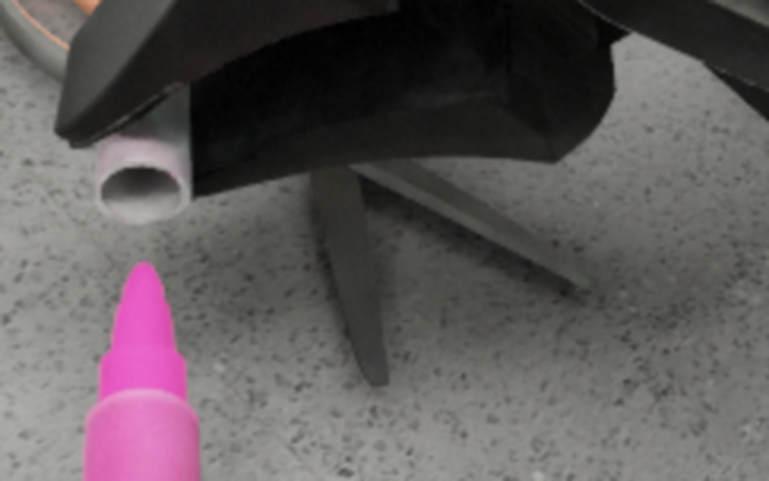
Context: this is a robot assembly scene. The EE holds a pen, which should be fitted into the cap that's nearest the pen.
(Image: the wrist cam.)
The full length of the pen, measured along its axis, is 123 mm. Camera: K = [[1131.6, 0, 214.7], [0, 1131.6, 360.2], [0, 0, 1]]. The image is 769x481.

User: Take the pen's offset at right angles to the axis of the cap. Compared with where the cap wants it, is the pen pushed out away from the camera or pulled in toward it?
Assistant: Pulled in
